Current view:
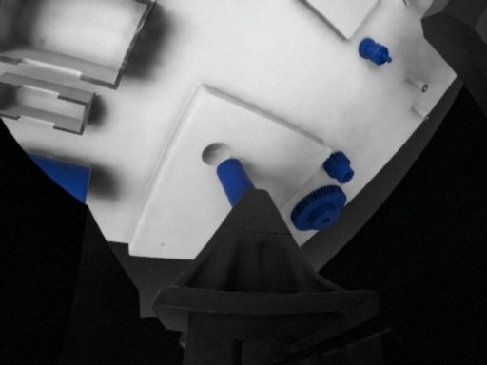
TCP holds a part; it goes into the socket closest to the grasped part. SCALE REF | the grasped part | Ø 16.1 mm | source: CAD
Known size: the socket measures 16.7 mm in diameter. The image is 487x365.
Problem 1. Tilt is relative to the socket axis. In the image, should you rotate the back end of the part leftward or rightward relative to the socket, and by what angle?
Leftward, 4°
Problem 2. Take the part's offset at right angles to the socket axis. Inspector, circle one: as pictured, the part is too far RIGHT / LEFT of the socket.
Right
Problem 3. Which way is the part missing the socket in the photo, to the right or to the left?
It's missing it to the right.
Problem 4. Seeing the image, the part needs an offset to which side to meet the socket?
The left
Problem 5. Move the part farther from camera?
No
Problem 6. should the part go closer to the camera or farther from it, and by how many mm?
closer to the camera, 12 mm
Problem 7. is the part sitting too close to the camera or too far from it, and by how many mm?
too far from the camera, 12 mm
